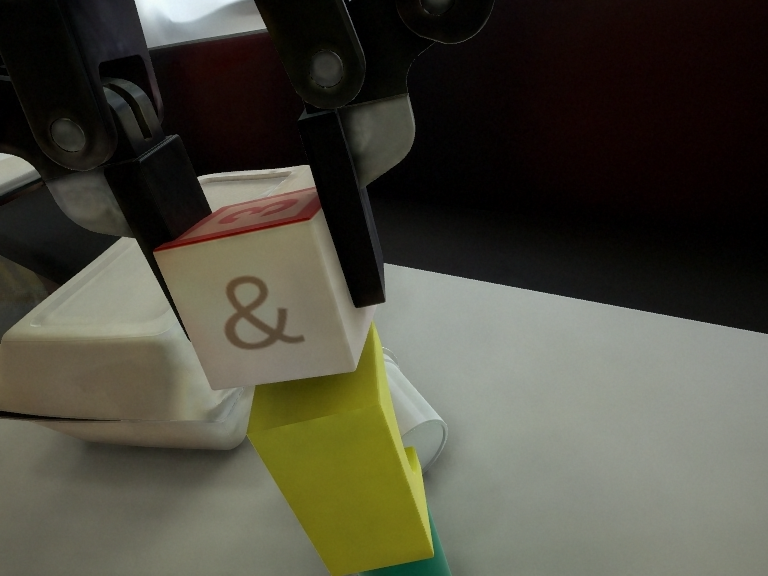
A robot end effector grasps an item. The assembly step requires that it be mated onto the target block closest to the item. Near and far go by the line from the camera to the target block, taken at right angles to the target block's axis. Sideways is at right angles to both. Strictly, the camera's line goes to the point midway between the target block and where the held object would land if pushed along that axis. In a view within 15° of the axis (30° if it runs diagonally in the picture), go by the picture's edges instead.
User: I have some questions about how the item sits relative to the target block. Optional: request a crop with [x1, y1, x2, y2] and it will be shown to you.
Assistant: [150, 80, 550, 480]
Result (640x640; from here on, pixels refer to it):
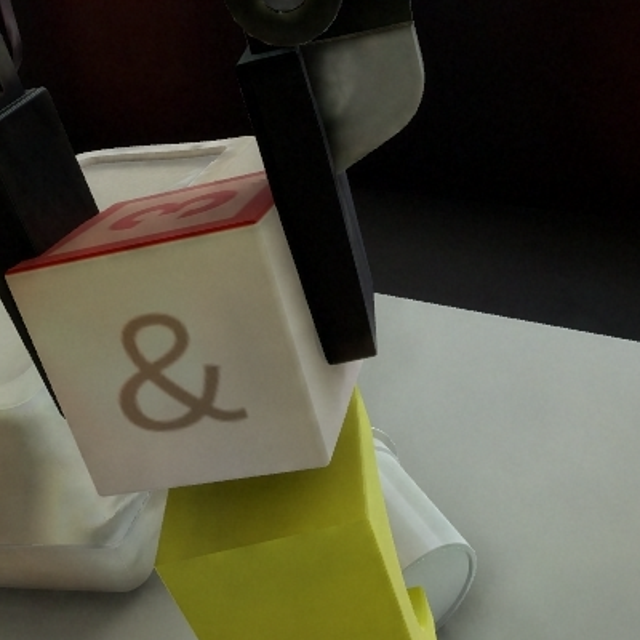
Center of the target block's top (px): (263, 465)
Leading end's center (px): (244, 421)
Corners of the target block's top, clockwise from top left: (178, 421), (357, 379), (369, 519), (150, 568)
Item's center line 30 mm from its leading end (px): (173, 210)
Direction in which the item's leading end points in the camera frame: [0.23, 0.90, 0.37]
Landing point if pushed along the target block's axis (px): (262, 463)
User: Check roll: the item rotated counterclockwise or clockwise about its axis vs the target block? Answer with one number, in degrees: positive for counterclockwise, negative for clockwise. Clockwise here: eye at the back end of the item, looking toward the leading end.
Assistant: -8.7
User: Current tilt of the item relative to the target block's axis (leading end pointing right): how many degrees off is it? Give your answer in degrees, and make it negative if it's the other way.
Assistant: -4.4
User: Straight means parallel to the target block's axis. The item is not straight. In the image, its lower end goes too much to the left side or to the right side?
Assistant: left
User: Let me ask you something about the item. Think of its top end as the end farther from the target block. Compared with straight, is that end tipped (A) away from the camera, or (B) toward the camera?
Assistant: A
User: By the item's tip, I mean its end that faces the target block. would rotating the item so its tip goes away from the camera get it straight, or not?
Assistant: yes
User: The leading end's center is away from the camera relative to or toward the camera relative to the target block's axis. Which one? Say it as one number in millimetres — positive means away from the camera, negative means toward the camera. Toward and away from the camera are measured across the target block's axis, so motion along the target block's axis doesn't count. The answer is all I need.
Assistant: 0.4
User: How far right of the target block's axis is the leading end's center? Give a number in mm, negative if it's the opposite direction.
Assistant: 0.0
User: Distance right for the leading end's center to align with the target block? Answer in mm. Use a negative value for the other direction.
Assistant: 0.0
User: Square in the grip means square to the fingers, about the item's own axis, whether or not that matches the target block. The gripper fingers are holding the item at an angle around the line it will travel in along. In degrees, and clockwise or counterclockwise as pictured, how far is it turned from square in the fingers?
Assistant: 7.1 degrees, clockwise
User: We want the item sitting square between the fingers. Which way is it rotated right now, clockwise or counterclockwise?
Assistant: Right now it's rotated clockwise, by 7.1°.
